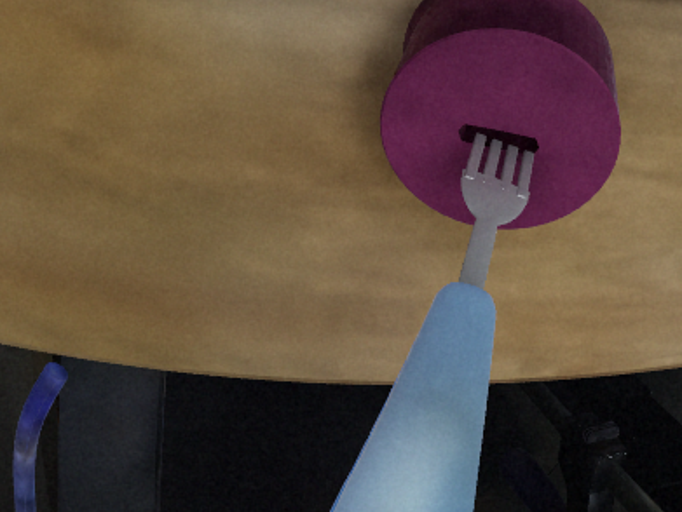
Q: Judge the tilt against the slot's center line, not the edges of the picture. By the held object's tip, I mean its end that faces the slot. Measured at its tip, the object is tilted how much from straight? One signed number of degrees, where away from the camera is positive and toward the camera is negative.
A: -3°
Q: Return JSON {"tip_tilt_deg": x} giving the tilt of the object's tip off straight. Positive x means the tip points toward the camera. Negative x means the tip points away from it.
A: {"tip_tilt_deg": 3}
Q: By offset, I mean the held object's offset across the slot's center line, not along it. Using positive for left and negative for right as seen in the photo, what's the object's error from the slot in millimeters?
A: -2.1 mm
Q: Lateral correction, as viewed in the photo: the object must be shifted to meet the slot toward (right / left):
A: Left
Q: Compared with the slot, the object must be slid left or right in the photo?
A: Left
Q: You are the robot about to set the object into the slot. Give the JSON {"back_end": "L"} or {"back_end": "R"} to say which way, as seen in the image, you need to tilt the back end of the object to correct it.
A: {"back_end": "R"}
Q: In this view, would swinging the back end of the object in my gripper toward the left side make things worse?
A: Yes
